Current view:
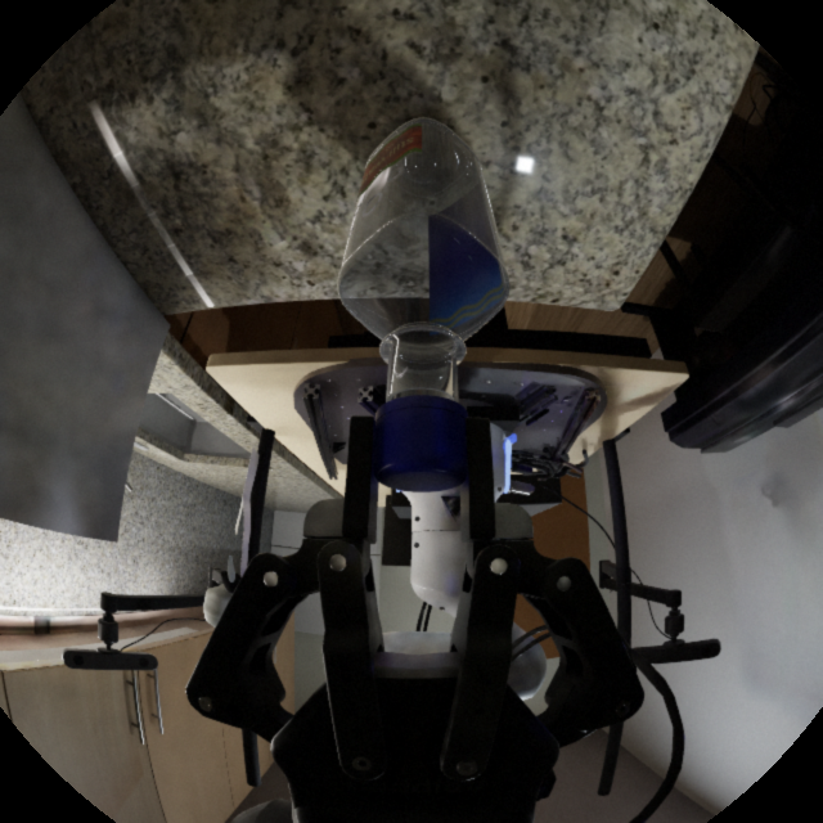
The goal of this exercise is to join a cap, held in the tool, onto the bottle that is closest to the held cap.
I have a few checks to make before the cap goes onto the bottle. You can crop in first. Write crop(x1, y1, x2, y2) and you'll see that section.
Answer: crop(310, 310, 510, 510)
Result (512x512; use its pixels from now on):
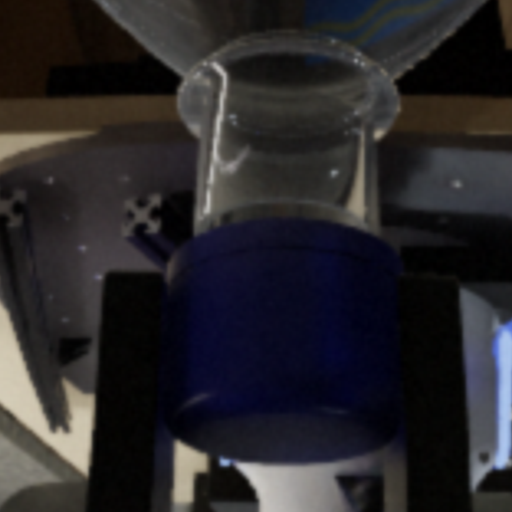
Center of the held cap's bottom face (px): (285, 274)
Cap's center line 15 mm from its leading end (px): (285, 384)
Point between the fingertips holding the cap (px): (285, 302)
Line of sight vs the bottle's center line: 65°
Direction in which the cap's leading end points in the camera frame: [0.02, -0.89, 0.46]
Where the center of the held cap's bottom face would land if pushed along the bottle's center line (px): (286, 226)
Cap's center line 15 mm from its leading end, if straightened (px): (284, 387)
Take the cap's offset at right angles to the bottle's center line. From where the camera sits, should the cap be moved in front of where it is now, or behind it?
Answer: behind
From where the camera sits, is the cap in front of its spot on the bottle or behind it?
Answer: in front
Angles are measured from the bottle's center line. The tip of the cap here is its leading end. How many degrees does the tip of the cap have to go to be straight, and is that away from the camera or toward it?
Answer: 4°, toward the camera
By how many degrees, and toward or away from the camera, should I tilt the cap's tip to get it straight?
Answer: 4 degrees, toward the camera.
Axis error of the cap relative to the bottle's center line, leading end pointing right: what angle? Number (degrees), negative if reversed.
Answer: -1
